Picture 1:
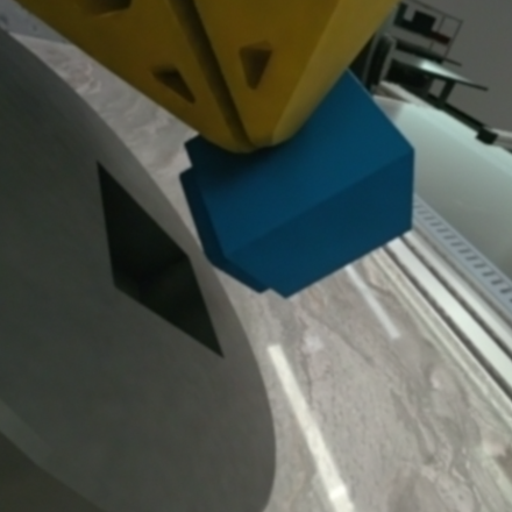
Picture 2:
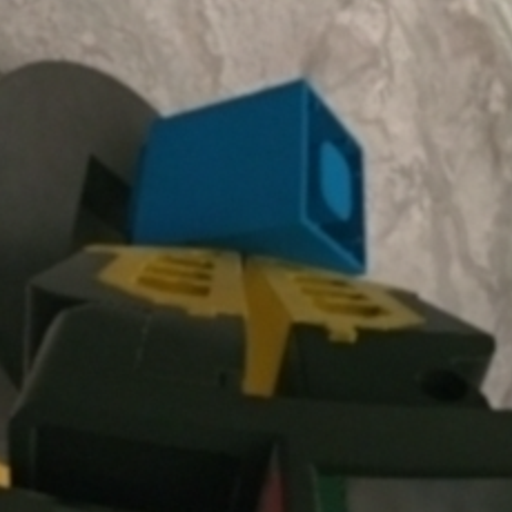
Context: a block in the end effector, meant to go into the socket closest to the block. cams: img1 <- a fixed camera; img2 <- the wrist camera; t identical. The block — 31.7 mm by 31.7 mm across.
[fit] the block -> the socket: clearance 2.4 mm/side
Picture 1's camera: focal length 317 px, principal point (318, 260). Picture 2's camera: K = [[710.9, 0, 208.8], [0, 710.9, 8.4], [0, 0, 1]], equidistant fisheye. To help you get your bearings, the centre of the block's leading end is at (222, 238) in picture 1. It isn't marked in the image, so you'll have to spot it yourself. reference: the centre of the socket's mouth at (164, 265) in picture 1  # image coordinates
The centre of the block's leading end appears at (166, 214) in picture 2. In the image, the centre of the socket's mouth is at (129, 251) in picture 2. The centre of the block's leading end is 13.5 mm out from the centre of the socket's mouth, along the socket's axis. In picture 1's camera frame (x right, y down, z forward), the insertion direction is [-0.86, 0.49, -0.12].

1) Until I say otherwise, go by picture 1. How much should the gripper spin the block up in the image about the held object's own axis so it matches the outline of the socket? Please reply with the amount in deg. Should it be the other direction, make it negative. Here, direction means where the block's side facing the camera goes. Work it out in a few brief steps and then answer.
Across its leading end, its midline runs from (208, 199) to (239, 283)
Matched to the socket, that would run from (212, 203) to (234, 279)
So it's rolled about 9° down in the image
=> 9
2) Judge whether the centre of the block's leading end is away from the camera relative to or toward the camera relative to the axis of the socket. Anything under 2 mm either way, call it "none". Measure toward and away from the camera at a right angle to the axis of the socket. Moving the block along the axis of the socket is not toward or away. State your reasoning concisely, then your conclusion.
Picture 1: leading end at (222, 238), socket at (164, 265)
Picture 2: leading end at (166, 214), socket at (129, 251)
Let g be the gap along the axis, d the offset away from picture 1's camera, and s the offset downward in picture 1
s ≈ 0.7 mm
In picture 1 it looks 14.3 mm out along the axis: 0.96 g + 0.28 d = 14.3
In picture 2 it looks -5.0 mm across the axis (down is positive): -1.0 d - 0.05 s = -5.0
Solving: g = 13.4 mm, d = 5.0 mm
=> away
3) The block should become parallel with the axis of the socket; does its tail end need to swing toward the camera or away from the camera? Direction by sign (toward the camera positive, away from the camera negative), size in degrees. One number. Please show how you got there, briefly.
Leading end at (222, 238)
30 mm back along its center line: (330, 177)
If it were straight, that would be at (328, 181)
The difference has a component of 5.6 px toward the camera
At about 1.08 px/mm, that's 5.6 / 1.08 = 5.2 mm
Its tail end leans asin(5.2 / 30) = 10° that way, so its leading end points away from the camera
=> -10
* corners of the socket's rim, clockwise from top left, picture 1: (96, 159), (188, 255), (224, 359), (113, 286)
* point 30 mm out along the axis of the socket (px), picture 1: (282, 202)
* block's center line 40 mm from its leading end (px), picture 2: (324, 182)
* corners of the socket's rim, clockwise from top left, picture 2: (90, 152), (183, 228), (171, 348), (61, 278)
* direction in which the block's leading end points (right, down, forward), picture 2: [-0.84, 0.30, 0.45]
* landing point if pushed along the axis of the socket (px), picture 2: (123, 231)
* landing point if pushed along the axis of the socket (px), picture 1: (171, 265)
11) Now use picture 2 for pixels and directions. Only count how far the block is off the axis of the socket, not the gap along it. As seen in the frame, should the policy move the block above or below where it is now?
Below
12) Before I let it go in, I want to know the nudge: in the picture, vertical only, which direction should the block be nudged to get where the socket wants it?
Down
